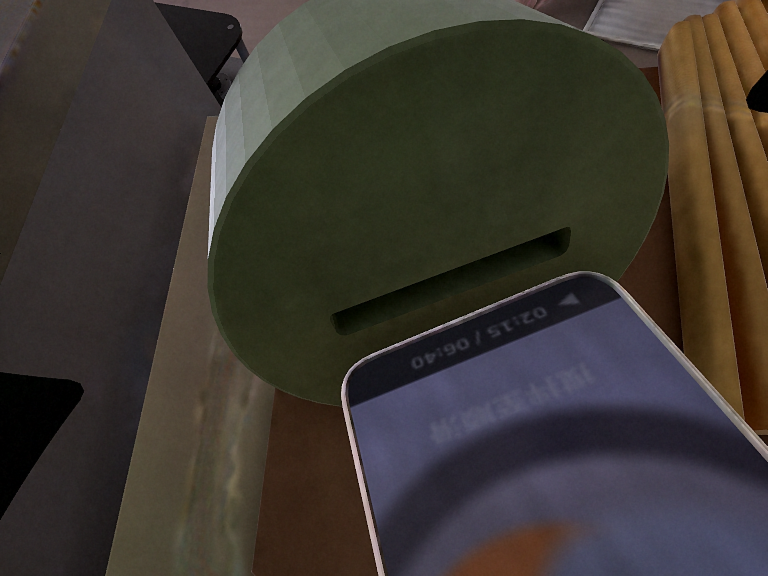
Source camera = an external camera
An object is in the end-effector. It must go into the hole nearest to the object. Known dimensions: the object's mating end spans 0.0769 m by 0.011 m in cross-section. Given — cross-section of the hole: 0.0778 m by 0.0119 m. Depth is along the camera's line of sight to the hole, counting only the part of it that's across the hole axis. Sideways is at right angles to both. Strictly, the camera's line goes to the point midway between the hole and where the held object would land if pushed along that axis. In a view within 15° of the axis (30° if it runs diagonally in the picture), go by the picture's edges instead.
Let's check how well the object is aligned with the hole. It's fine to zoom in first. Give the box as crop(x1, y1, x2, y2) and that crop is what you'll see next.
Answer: crop(220, 106, 690, 576)
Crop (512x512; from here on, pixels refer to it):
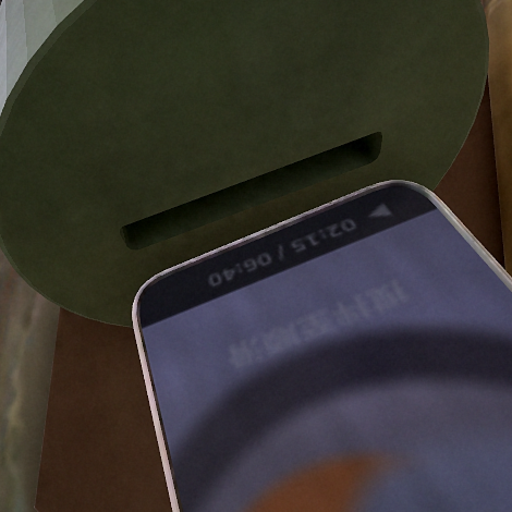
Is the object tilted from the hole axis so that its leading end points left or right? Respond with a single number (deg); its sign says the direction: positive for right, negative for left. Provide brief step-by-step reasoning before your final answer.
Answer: Leading end at (268, 236)
50 mm back along its center line: (374, 446)
If it were straight, that would be at (379, 443)
The difference has a component of 6.0 px left
At about 5.64 px/mm, that's 6.0 / 5.64 = 1.1 mm
Its tail end leans asin(1.1 / 50) = 1° that way, so its leading end points right
=> 1
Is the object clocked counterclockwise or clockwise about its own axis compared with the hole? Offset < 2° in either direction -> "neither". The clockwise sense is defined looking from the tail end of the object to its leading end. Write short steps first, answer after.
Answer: Across its leading end, its midline runs from (148, 285) to (391, 185)
Matched to the hole, that would run from (144, 280) to (390, 192)
So it's rolled about 5° counterclockwise
=> counterclockwise
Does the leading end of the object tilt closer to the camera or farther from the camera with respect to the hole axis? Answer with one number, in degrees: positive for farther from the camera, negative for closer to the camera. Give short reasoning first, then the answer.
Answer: If it were straight, the object would be seen about 56° from end-on
It's seen about 57° from end-on
Its tail end leans 57 - 56 = 1° farther from the camera, so its leading end points closer to the camera
=> -1
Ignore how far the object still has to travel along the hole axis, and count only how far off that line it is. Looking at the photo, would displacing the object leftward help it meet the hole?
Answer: No
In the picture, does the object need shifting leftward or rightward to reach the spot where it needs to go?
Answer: It needs shifting rightward.
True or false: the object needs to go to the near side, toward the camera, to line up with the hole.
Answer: False
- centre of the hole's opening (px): (253, 192)
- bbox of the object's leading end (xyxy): [145, 179, 392, 288]
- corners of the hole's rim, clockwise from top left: (117, 228), (383, 129), (379, 160), (130, 252)
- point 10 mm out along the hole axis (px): (267, 218)
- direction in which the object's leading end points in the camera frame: [-0.26, -0.70, 0.66]
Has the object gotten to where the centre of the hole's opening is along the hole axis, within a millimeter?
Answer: no
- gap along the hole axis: 16.9 mm
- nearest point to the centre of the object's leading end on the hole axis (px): (277, 237)
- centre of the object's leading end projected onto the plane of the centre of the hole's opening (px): (243, 191)
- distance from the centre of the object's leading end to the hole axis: 3.2 mm
